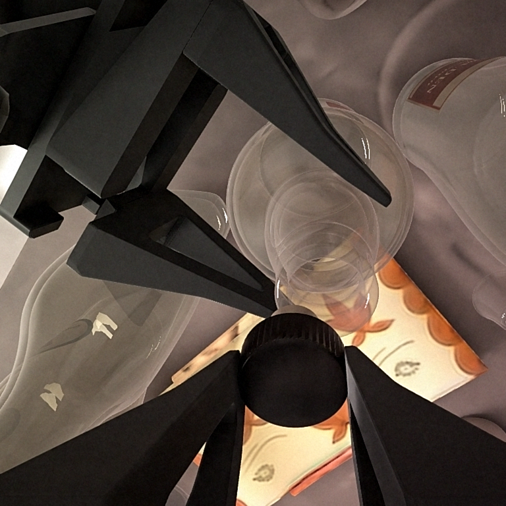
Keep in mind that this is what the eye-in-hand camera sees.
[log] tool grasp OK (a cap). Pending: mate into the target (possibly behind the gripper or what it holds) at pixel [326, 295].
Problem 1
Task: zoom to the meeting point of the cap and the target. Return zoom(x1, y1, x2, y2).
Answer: zoom(170, 200, 390, 420)
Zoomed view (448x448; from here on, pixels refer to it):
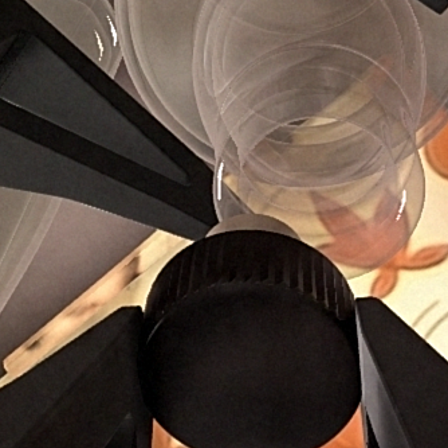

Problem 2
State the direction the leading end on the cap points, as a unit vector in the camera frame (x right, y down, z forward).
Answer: [0.09, -0.42, 0.90]

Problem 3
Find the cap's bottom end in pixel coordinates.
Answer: [252, 255]

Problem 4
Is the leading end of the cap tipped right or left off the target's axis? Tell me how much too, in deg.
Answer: 0 degrees

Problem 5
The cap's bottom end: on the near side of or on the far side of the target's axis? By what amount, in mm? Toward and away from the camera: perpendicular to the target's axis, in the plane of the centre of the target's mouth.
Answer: 9.2 mm to the far side

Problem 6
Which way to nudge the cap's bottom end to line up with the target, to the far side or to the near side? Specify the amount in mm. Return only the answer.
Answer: 9.2 mm to the near side

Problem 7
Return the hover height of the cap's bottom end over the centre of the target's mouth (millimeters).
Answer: 1.1

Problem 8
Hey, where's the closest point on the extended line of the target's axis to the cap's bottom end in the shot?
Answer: [318, 197]

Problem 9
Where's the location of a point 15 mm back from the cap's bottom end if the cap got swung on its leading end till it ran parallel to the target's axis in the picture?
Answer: [250, 311]

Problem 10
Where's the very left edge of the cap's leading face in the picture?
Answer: [200, 255]

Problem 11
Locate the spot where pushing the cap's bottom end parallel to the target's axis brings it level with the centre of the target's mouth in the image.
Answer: [253, 252]

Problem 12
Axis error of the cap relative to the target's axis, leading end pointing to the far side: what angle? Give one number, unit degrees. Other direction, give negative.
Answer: -4

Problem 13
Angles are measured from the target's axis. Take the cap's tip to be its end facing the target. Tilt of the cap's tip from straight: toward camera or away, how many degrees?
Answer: Toward, 4°

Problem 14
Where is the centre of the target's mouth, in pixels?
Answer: [318, 194]

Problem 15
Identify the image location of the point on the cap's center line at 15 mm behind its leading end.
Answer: [251, 318]
